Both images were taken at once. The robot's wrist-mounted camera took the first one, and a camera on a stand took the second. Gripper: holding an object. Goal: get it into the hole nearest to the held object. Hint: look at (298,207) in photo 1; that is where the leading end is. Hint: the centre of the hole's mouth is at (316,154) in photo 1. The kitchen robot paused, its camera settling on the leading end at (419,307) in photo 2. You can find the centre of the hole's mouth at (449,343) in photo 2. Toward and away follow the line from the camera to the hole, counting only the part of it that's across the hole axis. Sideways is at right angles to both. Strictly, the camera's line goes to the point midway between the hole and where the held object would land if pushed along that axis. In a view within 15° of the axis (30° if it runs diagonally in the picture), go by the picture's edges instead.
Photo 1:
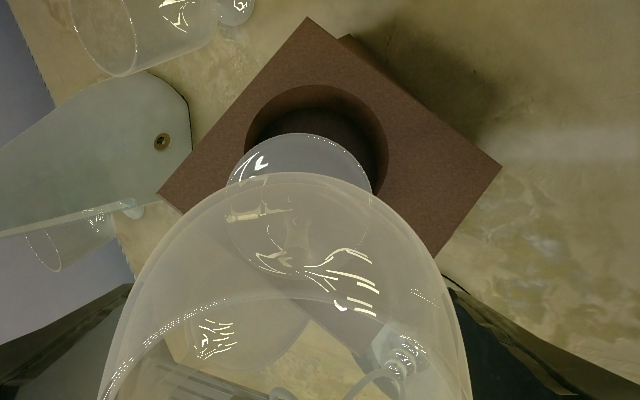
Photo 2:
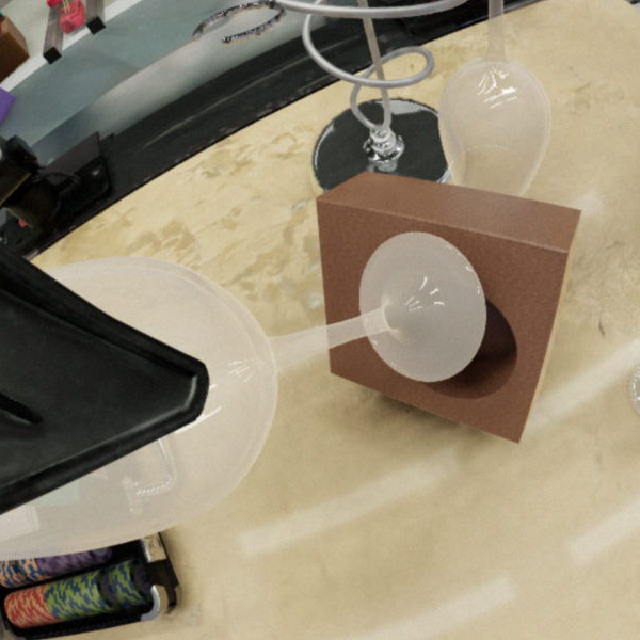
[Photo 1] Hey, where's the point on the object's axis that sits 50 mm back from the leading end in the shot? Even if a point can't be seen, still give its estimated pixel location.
(297,234)
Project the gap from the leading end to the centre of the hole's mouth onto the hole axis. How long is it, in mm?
16 mm
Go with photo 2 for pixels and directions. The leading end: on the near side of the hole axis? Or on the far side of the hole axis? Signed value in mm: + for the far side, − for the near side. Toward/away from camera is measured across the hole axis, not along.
-22
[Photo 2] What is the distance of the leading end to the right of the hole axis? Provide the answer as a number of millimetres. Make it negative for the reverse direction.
-23
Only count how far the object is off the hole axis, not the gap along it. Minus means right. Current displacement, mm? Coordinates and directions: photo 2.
23 mm
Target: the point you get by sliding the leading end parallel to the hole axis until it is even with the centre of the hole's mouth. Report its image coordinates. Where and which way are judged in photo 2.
(433,291)
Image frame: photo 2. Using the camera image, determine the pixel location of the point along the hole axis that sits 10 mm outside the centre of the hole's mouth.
(441,354)
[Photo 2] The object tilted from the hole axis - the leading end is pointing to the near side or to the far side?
Far side
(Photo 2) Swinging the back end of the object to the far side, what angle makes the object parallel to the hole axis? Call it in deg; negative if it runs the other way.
10
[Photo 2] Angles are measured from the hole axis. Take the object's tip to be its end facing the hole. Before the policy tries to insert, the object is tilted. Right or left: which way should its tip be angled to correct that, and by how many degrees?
Left, 17 degrees
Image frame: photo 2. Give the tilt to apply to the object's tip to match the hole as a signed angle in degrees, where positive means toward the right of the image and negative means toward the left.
-17°
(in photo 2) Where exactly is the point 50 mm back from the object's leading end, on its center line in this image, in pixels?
(349,329)
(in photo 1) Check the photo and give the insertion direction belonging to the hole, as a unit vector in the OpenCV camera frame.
[-0.05, 0.14, 0.99]
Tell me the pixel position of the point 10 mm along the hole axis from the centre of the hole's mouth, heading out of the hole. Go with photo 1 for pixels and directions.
(317,149)
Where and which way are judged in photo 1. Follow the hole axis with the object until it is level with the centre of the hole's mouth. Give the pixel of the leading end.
(298,211)
